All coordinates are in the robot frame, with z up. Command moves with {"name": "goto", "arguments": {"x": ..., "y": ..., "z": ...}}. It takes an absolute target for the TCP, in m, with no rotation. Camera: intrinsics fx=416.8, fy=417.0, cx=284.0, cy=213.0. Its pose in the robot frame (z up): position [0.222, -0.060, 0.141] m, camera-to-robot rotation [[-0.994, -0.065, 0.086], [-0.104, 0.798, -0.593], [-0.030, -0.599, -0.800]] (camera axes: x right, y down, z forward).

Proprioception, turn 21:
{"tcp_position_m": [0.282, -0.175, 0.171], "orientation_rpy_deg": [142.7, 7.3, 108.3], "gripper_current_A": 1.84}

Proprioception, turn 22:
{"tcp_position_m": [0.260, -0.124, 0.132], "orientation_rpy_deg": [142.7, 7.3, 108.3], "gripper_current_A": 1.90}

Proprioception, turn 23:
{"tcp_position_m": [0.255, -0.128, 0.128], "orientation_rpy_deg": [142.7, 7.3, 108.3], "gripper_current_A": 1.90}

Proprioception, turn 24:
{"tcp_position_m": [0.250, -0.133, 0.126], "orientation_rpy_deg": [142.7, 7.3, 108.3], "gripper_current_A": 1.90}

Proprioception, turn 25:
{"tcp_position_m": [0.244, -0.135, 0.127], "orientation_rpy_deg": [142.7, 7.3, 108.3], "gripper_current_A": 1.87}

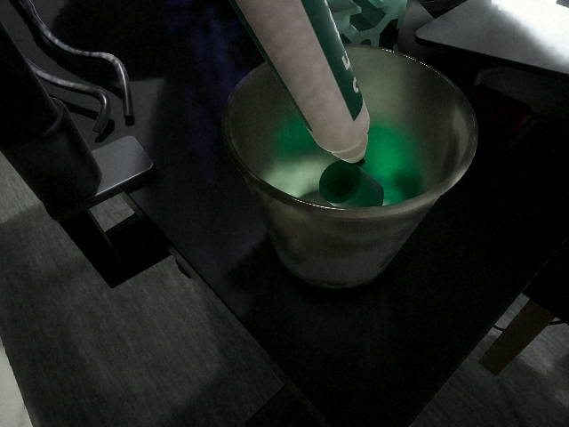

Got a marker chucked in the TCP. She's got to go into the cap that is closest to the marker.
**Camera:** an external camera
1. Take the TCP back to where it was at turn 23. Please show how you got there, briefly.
Now at [0.244, -0.135, 0.127]
Move by [0.011, 0.007, 0.001]
x: 0.244 + 0.011 = 0.255
y: -0.135 + 0.007 = -0.128
z: 0.127 + 0.001 = 0.128
Answer: {"name": "goto", "arguments": {"x": 0.255, "y": -0.128, "z": 0.128}}
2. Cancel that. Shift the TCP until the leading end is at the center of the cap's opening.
{"name": "goto", "arguments": {"x": 0.249, "y": -0.135, "z": 0.117}}
